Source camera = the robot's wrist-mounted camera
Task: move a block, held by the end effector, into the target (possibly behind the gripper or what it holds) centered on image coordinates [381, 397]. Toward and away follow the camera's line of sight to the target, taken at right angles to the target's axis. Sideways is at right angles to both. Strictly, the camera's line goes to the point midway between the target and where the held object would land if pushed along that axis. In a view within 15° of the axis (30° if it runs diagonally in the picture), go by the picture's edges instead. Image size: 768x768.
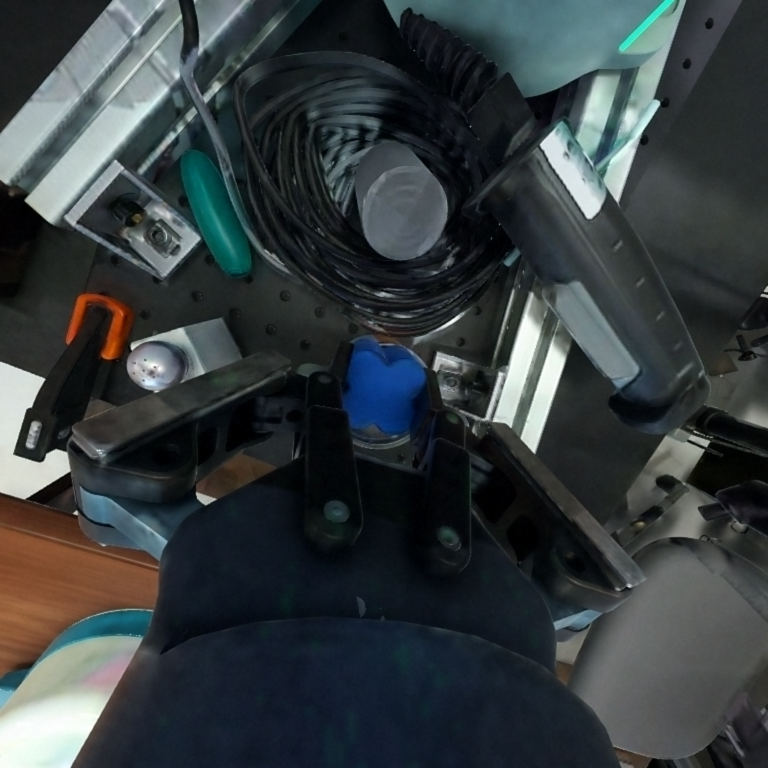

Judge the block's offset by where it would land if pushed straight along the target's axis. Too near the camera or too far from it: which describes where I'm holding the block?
Too near the camera.
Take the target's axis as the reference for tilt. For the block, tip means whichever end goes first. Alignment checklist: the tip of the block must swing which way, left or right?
left
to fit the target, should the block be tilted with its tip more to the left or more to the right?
left
